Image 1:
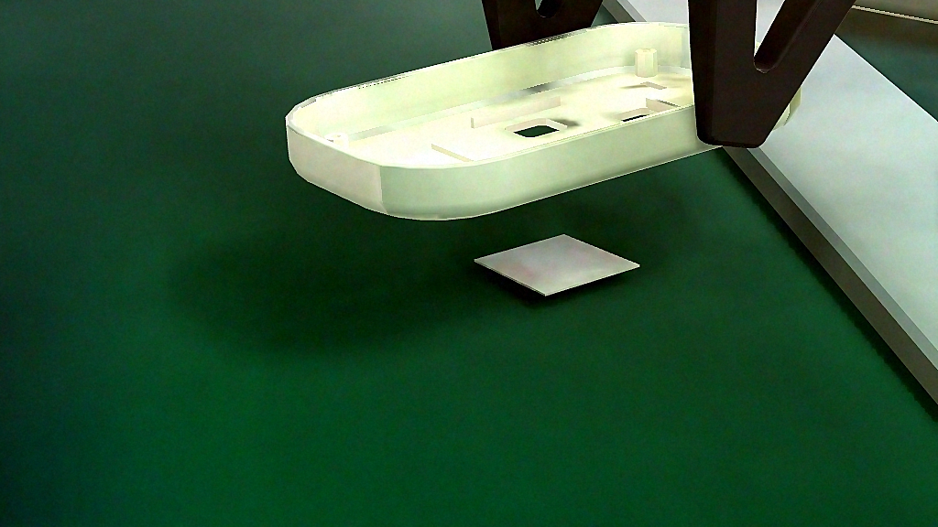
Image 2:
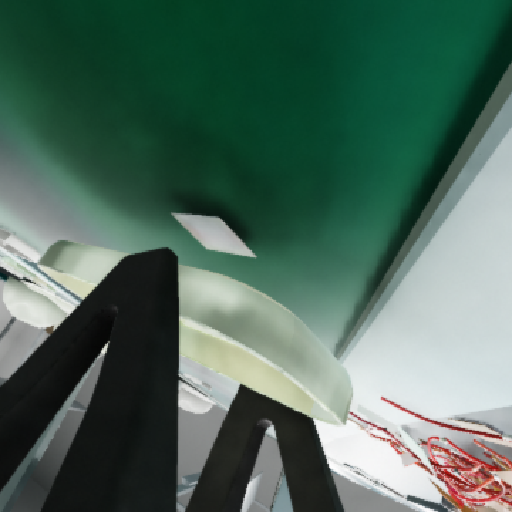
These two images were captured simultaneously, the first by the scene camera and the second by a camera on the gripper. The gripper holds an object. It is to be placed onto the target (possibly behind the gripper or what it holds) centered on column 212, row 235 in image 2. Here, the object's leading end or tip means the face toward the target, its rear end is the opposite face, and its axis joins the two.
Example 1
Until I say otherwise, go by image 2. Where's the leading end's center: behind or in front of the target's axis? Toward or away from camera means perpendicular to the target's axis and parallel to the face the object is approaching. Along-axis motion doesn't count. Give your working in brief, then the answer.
Image 2: leading end at [178, 296], target at [212, 235]
Image 1: leading end at [549, 142], target at [555, 262]
Let g be the gap along the axis, d the offset away from image 2's camera, and s the offset to the right in image 2
s ≈ -1.0 mm
In image 2 it looks 20.8 mm out along the axis: 0.94 g + 0.35 d = 20.8
In image 1 it looks 22.7 mm out along the axis: 0.93 g - 0.37 d - 0.06 s = 22.7
Solving: g = 23.2 mm, d = -2.9 mm
Final answer: in front
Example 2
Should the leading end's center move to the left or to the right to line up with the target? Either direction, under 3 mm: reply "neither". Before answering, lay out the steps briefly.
Leading end at [178, 296], target at [212, 235]
Gap along the axis ≈ 23.3 mm
Pushed straight on, it lands at [211, 231]
Its miss has a component of 2.9 px to the left
Scale that way ≈ 3.03 px/mm
Offset = 2.9 / 3.03 = 1.0 mm
Final answer: neither
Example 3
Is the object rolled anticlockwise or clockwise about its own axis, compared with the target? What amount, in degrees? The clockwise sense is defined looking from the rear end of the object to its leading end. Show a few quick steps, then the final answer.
Across its leading end, its midline runs from [118, 246] to [224, 335]
Matched to the target, that would run from [118, 246] to [224, 335]
So it's rolled about 0°
Final answer: 0°
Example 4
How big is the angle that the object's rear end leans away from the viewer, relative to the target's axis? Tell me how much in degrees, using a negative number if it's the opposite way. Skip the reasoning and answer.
-1
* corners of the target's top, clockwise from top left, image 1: [473, 259], [564, 231], [638, 264], [545, 294]
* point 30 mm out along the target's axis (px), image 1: [551, 114]
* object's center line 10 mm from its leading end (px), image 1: [548, 92]
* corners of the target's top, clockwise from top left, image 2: [170, 213], [219, 217], [256, 257], [207, 249]
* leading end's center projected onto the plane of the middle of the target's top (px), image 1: [553, 256]
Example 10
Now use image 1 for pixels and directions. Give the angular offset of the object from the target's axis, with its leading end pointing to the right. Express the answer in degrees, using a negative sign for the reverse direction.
1
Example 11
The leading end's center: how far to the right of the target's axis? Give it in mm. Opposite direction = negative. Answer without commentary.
-0.5
